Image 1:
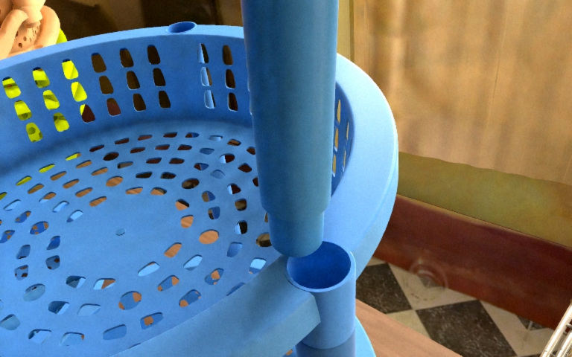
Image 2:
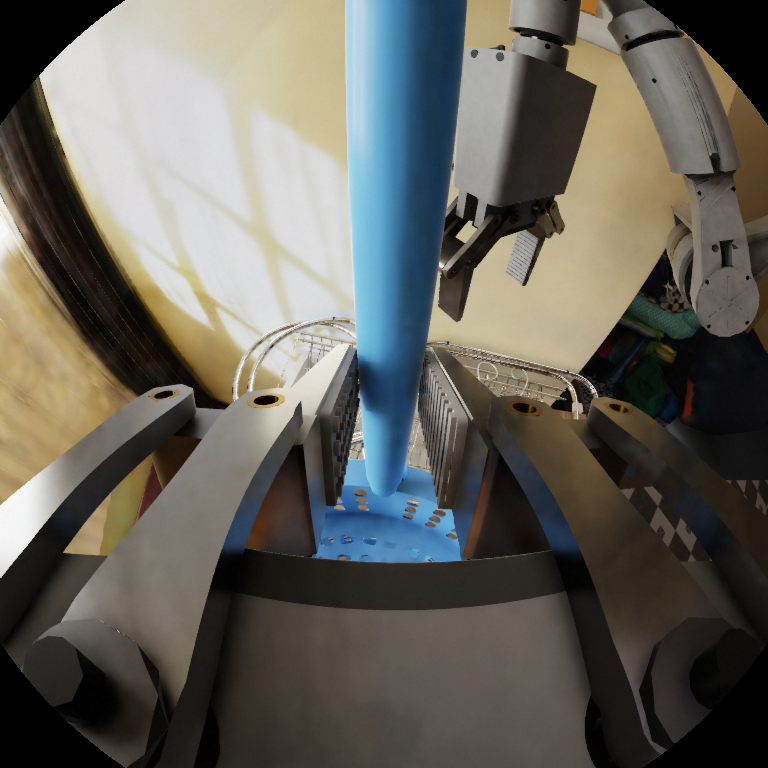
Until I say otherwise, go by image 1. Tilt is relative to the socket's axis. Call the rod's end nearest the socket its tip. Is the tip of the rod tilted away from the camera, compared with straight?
Yes
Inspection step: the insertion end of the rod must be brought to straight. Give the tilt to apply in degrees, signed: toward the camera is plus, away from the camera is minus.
4°
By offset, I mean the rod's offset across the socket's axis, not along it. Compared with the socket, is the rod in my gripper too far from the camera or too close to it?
It's too far from the camera.
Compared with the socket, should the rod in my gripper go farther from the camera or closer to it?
It should go closer to the camera.
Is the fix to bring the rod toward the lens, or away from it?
Toward the lens, 9.2 mm.
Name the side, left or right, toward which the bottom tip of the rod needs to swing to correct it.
right
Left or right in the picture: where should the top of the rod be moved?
Left
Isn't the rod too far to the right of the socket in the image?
No
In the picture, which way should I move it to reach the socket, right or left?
right
